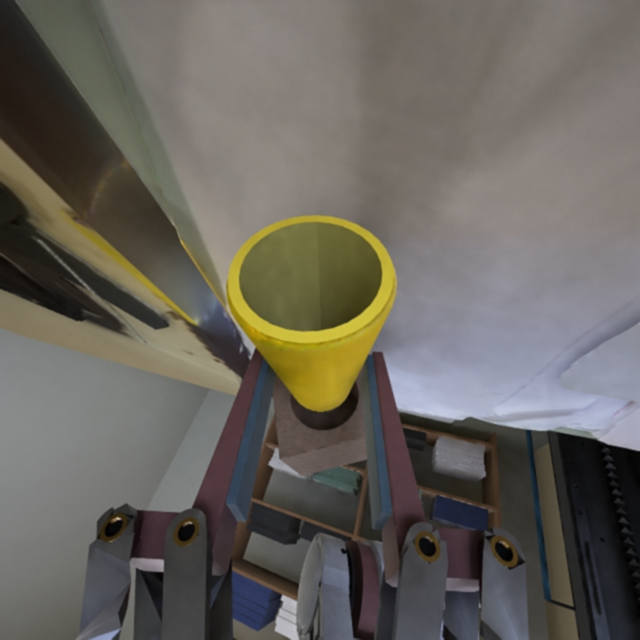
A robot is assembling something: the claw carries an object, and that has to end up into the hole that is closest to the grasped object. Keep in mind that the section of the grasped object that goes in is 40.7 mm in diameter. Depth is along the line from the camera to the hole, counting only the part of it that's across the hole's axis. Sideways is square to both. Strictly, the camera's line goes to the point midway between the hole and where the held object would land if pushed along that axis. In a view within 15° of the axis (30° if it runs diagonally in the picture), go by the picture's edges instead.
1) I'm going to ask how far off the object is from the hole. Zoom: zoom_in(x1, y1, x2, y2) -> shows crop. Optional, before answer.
zoom_in(180, 170, 490, 480)
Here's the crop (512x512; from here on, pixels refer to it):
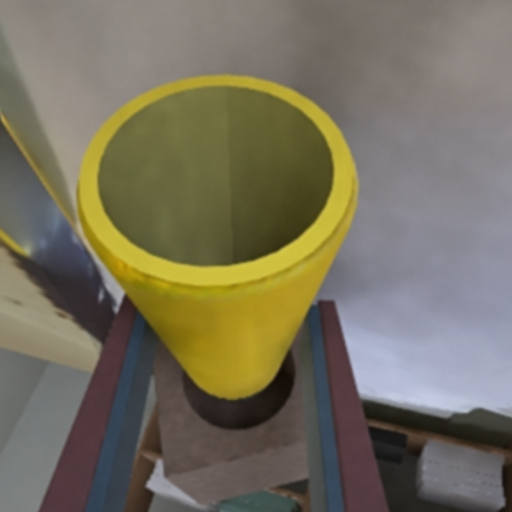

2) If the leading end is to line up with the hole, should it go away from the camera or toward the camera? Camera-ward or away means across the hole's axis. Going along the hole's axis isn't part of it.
toward

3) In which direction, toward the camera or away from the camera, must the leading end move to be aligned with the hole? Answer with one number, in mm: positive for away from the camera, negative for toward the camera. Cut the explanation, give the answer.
-2.5

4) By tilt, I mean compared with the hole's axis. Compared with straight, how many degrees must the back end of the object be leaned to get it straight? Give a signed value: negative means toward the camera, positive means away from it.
+8°

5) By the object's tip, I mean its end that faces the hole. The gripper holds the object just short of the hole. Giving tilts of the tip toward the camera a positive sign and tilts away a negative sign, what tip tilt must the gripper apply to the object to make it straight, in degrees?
+8°

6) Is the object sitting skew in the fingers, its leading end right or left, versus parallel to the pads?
right

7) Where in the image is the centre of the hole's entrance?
[237, 371]

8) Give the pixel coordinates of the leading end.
[233, 359]

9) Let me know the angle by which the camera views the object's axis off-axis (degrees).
18

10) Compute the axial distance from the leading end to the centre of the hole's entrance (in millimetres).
5.4

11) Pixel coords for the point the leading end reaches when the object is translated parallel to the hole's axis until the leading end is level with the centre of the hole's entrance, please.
[236, 365]

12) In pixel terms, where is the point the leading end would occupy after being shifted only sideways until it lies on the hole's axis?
[235, 365]

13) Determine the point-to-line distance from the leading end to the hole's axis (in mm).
2.5
